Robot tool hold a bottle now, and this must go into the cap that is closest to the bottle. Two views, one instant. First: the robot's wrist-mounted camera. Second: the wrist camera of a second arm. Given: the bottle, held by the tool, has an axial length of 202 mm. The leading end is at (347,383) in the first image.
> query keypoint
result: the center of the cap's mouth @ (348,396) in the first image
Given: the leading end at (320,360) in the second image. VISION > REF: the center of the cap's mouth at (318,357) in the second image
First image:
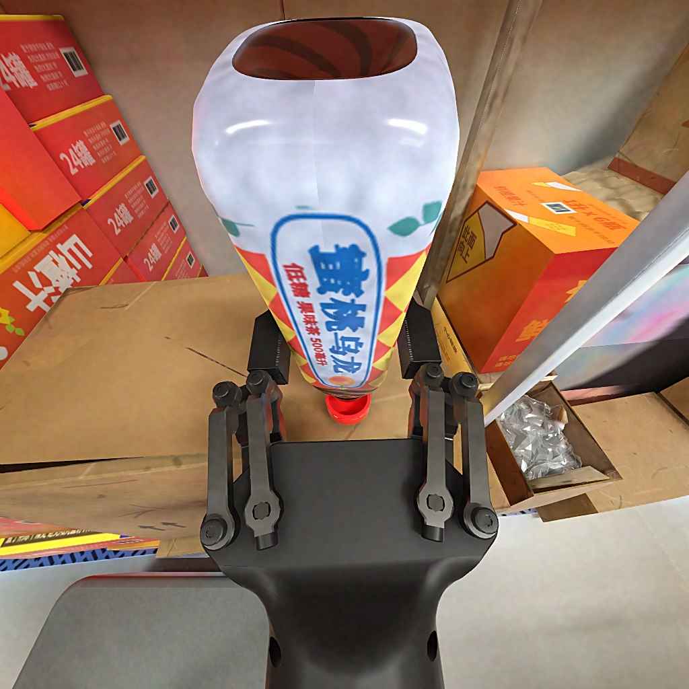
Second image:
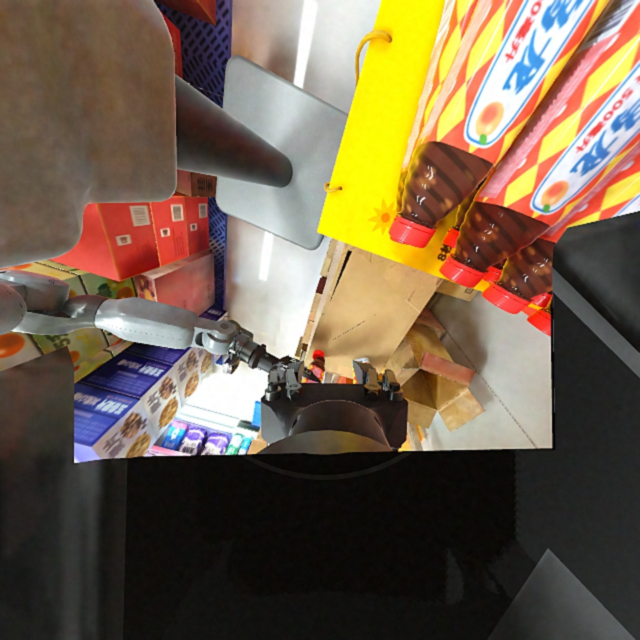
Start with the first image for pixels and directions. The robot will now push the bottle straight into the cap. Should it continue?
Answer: Not yet. Tilt the bottle's back end 10° farther from the camera, pivoting on its leading end. Move the bottle 8.6 mm closer to the camera. Then slide it straight in.

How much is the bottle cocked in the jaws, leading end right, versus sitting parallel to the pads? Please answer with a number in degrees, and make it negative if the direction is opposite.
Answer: 1
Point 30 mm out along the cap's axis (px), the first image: (347,379)
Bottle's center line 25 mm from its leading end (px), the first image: (347,372)
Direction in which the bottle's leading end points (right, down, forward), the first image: [0.03, 0.47, 0.88]
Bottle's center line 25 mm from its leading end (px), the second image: (318,364)
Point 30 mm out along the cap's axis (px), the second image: (317,363)
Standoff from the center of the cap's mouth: 8.5 mm
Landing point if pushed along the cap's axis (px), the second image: (320,358)
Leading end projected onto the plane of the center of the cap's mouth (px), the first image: (348,388)

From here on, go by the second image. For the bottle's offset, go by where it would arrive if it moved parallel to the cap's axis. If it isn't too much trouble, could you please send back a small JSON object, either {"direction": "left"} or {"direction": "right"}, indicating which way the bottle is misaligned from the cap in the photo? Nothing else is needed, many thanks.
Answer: {"direction": "right"}
